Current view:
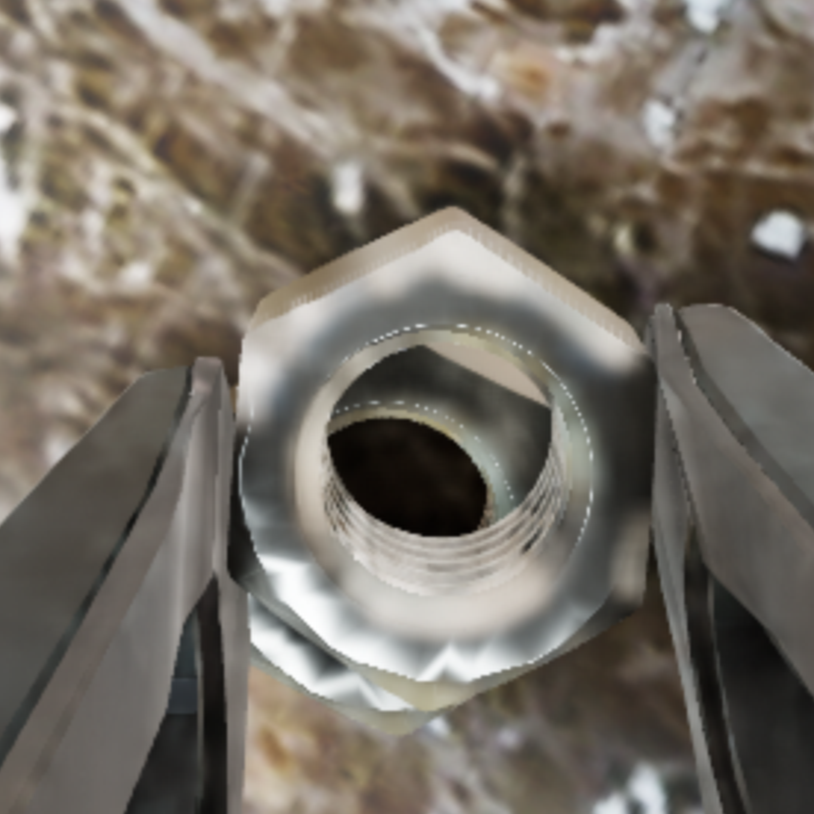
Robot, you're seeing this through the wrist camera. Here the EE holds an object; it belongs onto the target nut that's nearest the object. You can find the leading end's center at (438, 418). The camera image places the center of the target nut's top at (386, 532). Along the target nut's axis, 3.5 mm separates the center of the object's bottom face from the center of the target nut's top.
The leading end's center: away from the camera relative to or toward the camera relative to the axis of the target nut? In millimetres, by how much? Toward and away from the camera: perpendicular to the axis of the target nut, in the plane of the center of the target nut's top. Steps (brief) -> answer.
Leading end at (438, 418), target nut at (386, 532)
Gap along the axis ≈ 3.5 mm
Pushed straight on, it lands at (437, 404)
Its miss has a component of 128.7 px toward the camera
Scale that way ≈ 15.56 px/mm
Offset = 128.7 / 15.56 = 8.3 mm
So: toward, 8.3 mm
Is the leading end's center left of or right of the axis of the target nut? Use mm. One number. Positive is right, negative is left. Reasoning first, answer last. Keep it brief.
Leading end at (438, 418), target nut at (386, 532)
Gap along the axis ≈ 3.5 mm
Pushed straight on, it lands at (437, 404)
Its miss has a component of 50.2 px right
Scale that way ≈ 15.34 px/mm
Offset = 50.2 / 15.34 = 3.3 mm
So: +3.3
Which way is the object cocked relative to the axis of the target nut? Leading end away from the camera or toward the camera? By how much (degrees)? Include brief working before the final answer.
If it were straight, the object would be seen about 14° from end-on
It's seen about 15° from end-on
Its rear end leans 15 - 14 = 1° away from the camera, so its leading end points toward the camera
So: toward, 1°
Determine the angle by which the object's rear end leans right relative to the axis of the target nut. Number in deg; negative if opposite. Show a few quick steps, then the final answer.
Leading end at (438, 418)
10 mm back along its center line: (441, 464)
If it were straight, that would be at (440, 463)
The difference has a component of 0.8 px right
At about 17.42 px/mm, that's 0.8 / 17.42 = 0.0 mm
Its rear end leans asin(0.0 / 10) = 0° that way
So: 0
